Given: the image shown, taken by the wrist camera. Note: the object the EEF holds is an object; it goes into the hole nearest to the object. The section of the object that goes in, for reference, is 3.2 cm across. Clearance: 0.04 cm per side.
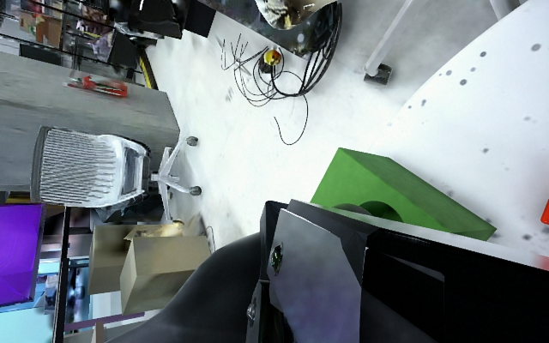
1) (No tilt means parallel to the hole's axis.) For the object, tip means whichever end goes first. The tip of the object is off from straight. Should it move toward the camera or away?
toward
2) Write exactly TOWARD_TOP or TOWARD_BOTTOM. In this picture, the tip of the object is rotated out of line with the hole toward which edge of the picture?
TOWARD_TOP
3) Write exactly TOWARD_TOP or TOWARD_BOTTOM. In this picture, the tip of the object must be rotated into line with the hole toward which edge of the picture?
TOWARD_BOTTOM
